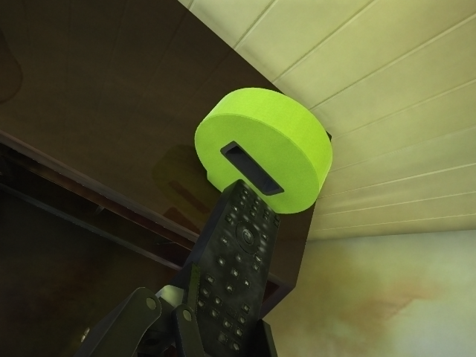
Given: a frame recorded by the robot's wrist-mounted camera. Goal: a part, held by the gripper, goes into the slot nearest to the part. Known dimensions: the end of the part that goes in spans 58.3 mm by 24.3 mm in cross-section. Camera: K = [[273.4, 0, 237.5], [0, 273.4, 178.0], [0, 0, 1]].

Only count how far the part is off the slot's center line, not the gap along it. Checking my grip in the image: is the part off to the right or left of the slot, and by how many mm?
Right, 17.1 mm

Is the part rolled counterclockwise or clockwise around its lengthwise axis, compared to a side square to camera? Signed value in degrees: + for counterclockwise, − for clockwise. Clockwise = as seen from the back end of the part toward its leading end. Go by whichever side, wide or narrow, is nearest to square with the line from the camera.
-31

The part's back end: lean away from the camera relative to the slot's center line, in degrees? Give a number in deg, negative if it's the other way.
-20

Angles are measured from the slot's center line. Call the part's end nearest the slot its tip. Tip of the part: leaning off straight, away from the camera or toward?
Away

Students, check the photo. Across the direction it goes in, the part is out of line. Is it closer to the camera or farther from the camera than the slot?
Farther

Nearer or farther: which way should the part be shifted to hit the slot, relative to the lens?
Nearer

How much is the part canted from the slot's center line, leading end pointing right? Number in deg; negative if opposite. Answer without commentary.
-6

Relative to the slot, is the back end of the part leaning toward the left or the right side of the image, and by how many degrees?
Toward the right side, 6 degrees
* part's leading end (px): (252, 202)
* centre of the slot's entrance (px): (251, 170)
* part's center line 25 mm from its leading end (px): (246, 220)
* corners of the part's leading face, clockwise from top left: (225, 188), (241, 177), (280, 216), (263, 225)
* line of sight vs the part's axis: 42°
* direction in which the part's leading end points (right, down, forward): [0.28, -0.57, 0.78]
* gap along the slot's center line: 25.9 mm
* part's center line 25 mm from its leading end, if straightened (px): (240, 223)
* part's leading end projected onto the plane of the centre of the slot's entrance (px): (264, 182)
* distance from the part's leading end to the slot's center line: 18.1 mm
